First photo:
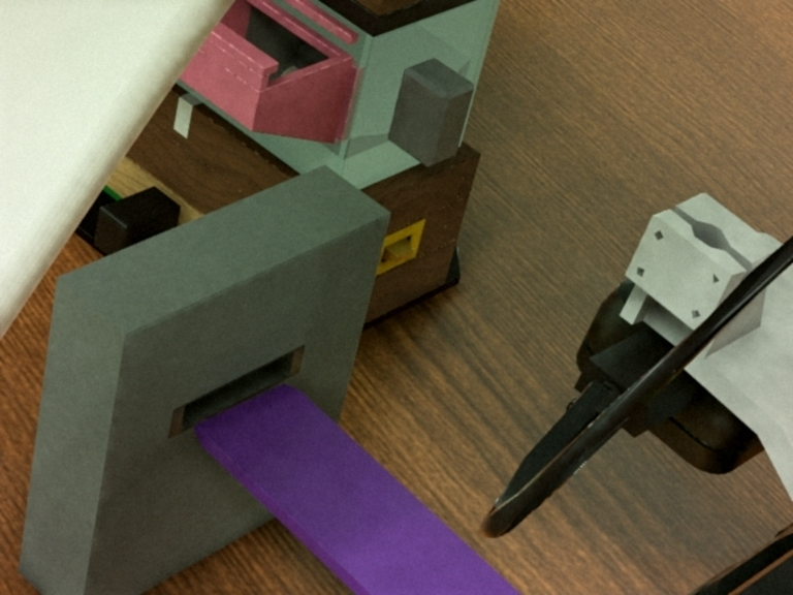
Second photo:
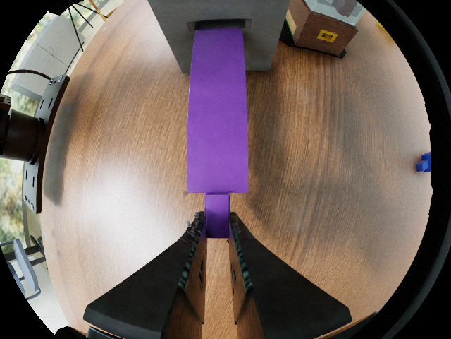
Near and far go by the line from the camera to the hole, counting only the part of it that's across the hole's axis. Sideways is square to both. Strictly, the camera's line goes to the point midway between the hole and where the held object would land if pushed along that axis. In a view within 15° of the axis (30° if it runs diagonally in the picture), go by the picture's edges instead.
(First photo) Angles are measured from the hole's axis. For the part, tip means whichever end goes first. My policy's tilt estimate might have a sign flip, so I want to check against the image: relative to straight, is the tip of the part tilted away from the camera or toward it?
The tip is tilted toward the camera.
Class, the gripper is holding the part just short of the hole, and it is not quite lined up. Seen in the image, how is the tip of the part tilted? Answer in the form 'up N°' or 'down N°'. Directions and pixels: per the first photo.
up 3°
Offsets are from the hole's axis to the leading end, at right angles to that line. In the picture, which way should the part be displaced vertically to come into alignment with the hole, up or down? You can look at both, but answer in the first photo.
Up
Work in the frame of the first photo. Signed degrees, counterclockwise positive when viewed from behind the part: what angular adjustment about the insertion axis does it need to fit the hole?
+3
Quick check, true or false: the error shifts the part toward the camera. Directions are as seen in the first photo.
False
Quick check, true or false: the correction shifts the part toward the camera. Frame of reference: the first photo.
True
